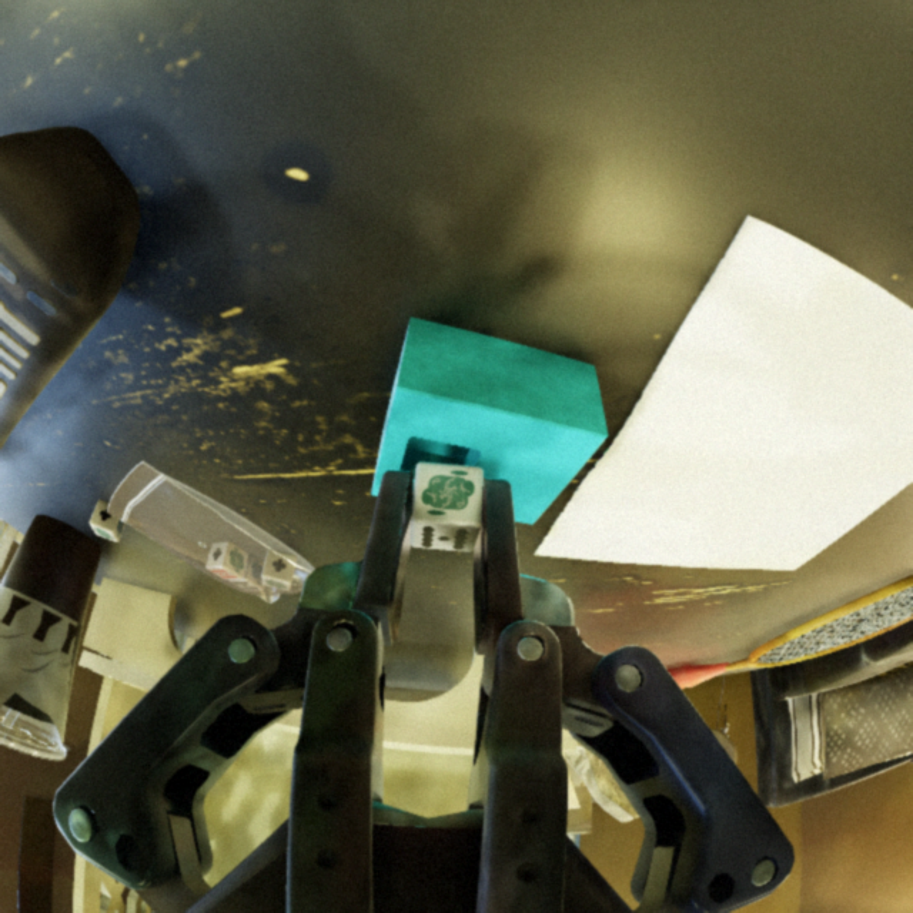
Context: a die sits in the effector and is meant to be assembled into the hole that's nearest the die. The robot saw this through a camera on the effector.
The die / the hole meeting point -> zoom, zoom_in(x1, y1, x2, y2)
zoom_in(360, 400, 520, 560)
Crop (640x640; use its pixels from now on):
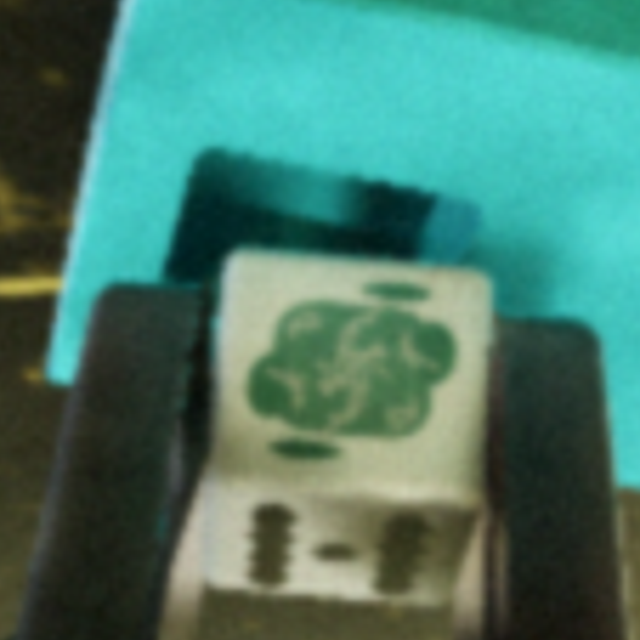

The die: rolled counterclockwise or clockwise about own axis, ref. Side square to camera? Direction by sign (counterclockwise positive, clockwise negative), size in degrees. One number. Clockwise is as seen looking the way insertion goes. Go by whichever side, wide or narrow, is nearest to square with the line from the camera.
-3

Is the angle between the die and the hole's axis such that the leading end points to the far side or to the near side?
near side

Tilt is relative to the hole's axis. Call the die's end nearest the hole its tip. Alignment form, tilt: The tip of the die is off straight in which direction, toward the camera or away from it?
The tip is off straight by 3° toward the camera.

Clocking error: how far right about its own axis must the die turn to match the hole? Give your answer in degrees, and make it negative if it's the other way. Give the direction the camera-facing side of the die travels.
9

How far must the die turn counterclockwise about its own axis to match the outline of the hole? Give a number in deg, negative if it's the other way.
-9
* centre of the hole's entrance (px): [312, 257]
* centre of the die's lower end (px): [351, 316]
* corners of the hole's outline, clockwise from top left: [198, 144], [491, 205], [410, 355], [149, 304]
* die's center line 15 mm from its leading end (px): [338, 536]
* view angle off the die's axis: 60°
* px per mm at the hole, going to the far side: 9.2
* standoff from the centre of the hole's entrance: 3 mm
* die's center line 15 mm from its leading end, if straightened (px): [335, 530]
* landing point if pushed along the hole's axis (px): [354, 277]
